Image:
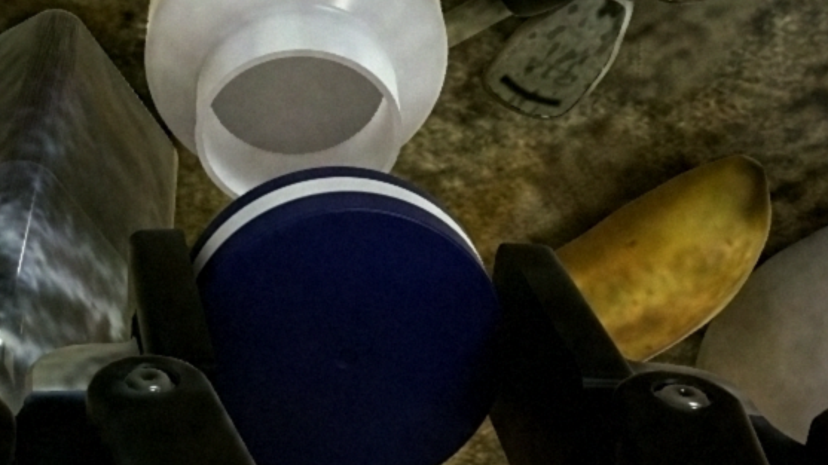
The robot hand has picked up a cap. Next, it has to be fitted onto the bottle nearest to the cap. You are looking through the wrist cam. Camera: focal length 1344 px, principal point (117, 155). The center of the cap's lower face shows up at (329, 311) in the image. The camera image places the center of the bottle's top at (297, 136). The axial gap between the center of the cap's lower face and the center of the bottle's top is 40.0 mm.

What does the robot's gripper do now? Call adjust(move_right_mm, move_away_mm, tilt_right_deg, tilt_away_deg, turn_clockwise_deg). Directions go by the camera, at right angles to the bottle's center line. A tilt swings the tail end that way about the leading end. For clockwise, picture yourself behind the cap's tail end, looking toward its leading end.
adjust(-2.9, 0.7, -7, 17, 0)
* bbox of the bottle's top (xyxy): [194, 48, 403, 217]
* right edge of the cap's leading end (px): (485, 297)
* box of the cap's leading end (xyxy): [174, 165, 485, 447]
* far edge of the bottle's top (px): (303, 217)
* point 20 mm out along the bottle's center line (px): (301, 218)
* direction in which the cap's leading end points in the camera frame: [0.00, -0.32, 0.95]
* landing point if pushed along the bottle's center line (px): (317, 132)
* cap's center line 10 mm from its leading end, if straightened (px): (333, 366)
